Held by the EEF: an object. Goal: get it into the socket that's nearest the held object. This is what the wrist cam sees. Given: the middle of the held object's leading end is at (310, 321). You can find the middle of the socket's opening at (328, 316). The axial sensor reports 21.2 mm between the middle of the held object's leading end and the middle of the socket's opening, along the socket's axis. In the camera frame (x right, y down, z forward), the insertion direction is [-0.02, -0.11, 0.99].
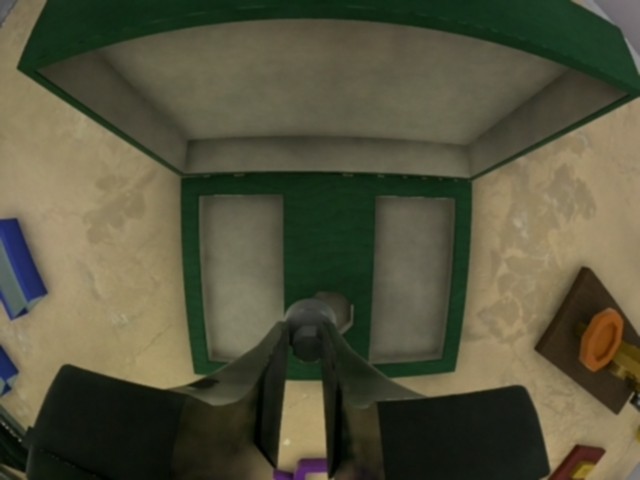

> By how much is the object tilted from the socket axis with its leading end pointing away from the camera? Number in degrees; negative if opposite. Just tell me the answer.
-7

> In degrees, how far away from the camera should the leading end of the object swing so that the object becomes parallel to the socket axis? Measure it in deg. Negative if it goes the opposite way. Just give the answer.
7

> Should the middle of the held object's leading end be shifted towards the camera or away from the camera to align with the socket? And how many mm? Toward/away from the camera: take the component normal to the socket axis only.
5.8 mm away

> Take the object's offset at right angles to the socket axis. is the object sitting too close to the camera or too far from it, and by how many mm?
too close to the camera, 5.8 mm

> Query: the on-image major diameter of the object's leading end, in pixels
51

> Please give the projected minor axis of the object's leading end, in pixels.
44

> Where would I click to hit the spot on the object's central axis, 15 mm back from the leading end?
(309, 335)

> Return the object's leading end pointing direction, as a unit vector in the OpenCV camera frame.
[-0.01, -0.23, 0.97]

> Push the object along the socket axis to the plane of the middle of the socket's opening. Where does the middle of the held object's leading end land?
(310, 307)

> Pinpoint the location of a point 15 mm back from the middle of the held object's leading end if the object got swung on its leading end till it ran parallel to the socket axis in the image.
(310, 332)
